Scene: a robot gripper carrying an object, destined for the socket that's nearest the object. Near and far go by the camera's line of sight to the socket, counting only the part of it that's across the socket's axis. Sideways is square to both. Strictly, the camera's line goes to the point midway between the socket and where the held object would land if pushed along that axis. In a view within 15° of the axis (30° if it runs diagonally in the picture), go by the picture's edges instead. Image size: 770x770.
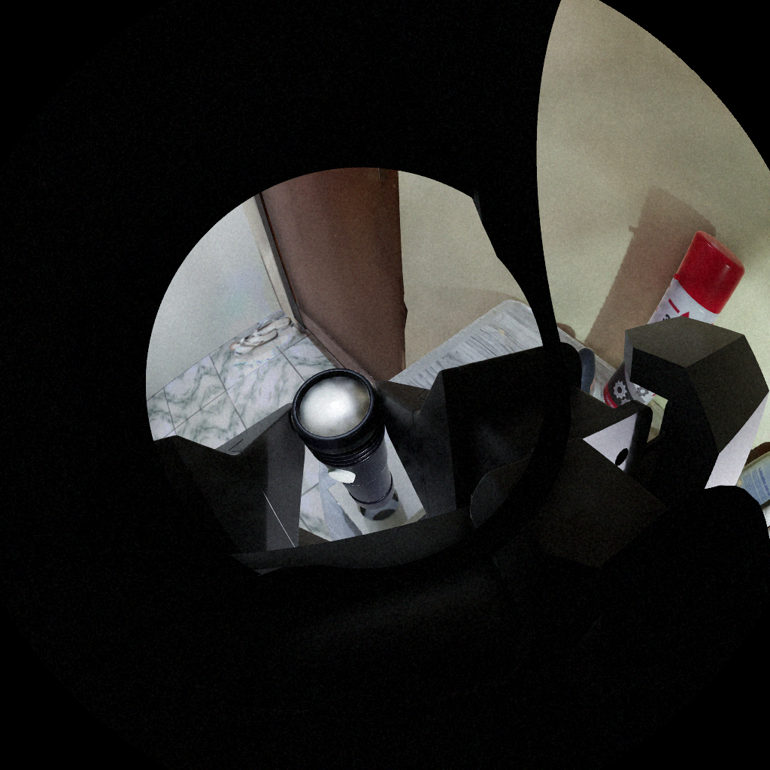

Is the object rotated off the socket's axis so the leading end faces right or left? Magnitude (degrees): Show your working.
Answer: Leading end at (372, 488)
50 mm back along its center line: (359, 461)
If it were straight, that would be at (360, 460)
The difference has a component of 1.4 px left
At about 2.05 px/mm, that's 1.4 / 2.05 = 0.7 mm
Its top leans asin(0.7 / 50) = 1° that way, so its leading end points right
So: 1° right
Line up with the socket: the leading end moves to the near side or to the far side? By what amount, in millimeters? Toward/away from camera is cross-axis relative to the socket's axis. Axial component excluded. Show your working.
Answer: Leading end at (372, 488), socket at (377, 500)
Gap along the axis ≈ 20.6 mm
Pushed straight in, it lands at (376, 496)
Its miss has a component of 3.3 px to the far side
Scale that way ≈ 1.36 px/mm
Offset = 3.3 / 1.36 = 2.4 mm
So: 2.4 mm to the near side
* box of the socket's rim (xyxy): [355, 480, 398, 520]
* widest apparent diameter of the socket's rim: 43 px
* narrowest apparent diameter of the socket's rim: 40 px
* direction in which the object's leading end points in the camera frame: [0.09, 0.58, 0.81]
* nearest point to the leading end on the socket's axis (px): (373, 492)
